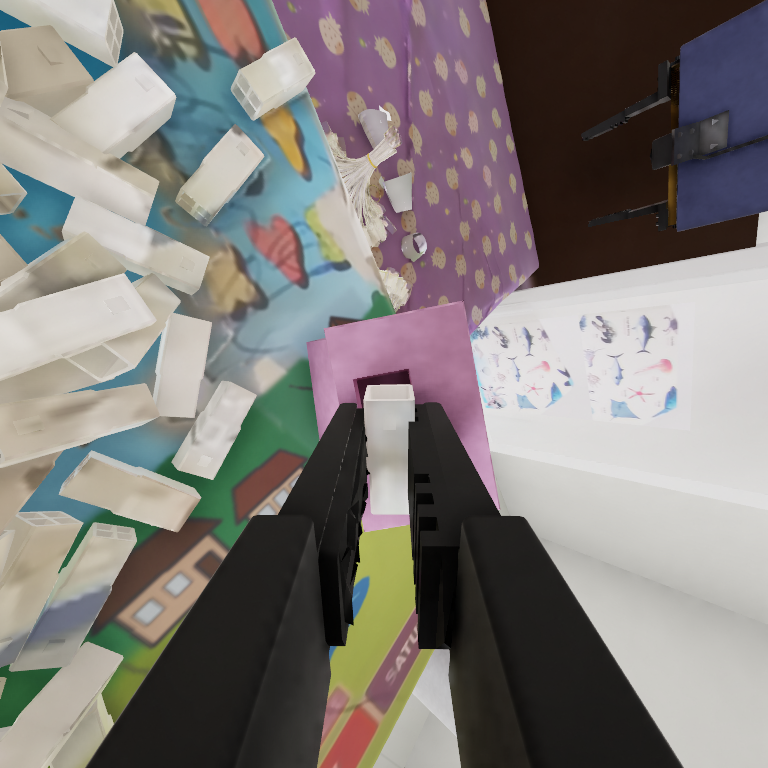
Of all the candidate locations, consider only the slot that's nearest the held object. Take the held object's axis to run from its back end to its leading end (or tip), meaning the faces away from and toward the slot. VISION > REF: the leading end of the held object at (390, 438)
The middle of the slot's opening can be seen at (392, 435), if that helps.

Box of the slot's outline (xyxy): [352, 368, 431, 500]
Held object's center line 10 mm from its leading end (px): (390, 463)
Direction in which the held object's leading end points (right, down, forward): [0.03, -0.31, 0.95]
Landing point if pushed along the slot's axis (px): (390, 435)
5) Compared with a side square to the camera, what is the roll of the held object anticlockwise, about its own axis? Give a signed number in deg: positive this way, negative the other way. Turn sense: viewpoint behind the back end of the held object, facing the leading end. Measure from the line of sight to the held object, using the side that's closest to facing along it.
2
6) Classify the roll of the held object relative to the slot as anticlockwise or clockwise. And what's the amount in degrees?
10° clockwise
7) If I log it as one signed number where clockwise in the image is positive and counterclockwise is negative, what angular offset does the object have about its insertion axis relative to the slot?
10°
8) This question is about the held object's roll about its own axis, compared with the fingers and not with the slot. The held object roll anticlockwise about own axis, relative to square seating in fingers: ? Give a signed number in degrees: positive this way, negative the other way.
1
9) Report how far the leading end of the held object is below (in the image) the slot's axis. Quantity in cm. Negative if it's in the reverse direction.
0.00
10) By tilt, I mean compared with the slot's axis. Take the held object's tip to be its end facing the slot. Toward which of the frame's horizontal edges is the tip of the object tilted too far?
Toward the top edge
